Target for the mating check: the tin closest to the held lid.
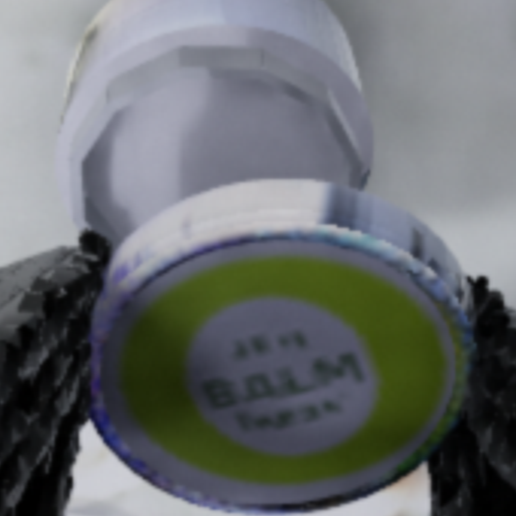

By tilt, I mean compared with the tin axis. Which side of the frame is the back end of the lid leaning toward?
Left
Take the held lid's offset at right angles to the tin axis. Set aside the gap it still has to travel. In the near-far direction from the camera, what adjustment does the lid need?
Move it nearer the camera.
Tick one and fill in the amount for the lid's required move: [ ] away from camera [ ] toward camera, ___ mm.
Toward camera, 4 mm
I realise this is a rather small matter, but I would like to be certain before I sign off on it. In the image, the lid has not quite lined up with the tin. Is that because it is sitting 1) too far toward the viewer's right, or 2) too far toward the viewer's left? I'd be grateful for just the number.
1
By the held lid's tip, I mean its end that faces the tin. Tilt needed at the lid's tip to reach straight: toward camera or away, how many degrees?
Toward, 7.0°
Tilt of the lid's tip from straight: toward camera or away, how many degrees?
Away, 7.0°
